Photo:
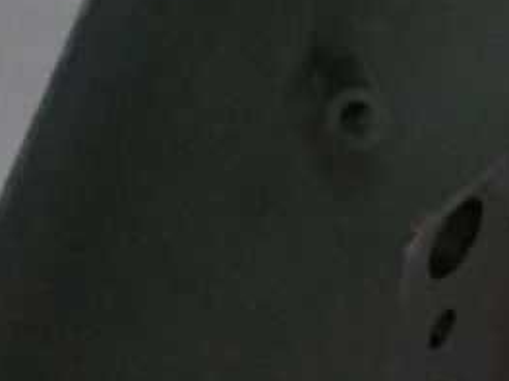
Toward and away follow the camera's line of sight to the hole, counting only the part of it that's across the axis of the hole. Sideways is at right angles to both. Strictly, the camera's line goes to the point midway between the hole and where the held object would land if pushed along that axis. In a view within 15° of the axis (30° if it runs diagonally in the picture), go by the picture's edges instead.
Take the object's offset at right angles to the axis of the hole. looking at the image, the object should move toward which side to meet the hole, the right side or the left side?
the left side
